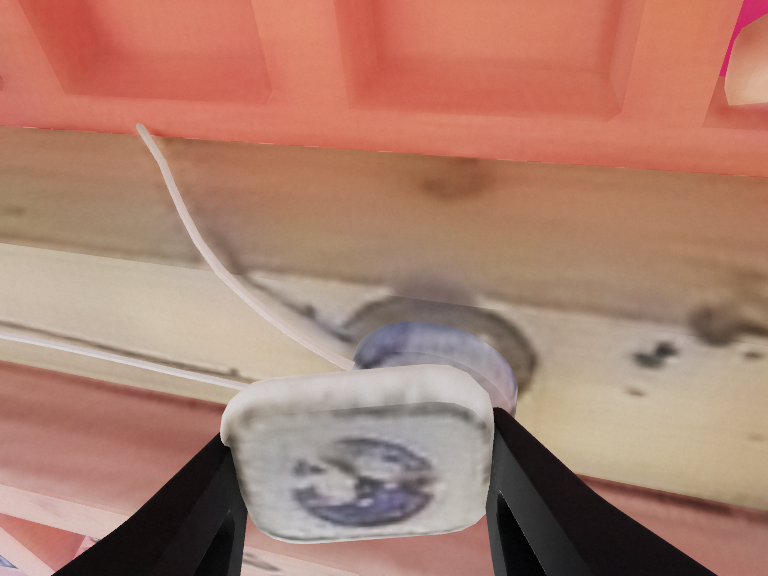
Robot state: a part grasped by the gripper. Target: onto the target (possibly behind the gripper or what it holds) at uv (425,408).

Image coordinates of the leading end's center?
x=363, y=435
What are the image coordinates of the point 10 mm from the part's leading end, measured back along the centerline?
x=363, y=481
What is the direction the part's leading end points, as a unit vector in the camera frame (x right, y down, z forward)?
[-0.02, -0.60, 0.80]
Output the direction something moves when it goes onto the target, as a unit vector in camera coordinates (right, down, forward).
[0.24, -0.71, 0.66]
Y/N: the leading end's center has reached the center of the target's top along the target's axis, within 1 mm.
No
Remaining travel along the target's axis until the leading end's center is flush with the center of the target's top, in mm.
12.9 mm
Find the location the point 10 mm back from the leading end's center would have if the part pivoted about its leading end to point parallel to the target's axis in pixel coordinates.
x=348, y=485
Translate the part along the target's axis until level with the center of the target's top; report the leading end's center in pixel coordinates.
x=380, y=379
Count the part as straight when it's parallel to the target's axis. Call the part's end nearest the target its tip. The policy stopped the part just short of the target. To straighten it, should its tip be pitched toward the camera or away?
Its tip should be pitched toward the camera.
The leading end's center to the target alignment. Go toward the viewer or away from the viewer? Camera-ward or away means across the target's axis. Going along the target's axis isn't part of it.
Away
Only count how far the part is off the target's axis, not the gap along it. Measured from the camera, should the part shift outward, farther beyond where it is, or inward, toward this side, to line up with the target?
Outward
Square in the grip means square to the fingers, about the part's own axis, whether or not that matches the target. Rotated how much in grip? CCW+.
+6°
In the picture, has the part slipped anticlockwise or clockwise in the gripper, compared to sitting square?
anticlockwise
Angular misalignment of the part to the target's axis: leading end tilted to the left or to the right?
Left
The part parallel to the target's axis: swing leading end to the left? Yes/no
No
